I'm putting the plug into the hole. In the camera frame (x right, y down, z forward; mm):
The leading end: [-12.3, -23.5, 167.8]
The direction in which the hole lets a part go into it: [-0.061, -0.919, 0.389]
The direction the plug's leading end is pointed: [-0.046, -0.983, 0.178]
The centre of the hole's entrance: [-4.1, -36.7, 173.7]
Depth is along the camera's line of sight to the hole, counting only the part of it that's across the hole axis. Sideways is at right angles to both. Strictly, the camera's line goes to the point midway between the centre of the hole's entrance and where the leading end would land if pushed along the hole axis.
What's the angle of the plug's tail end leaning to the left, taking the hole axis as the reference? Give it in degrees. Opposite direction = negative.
1
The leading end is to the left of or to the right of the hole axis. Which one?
Left
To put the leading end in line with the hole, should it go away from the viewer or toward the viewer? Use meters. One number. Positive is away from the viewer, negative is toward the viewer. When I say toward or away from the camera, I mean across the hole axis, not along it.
0.0001
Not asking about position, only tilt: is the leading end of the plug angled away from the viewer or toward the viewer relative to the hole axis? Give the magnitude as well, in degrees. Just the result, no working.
Toward, 13 deg
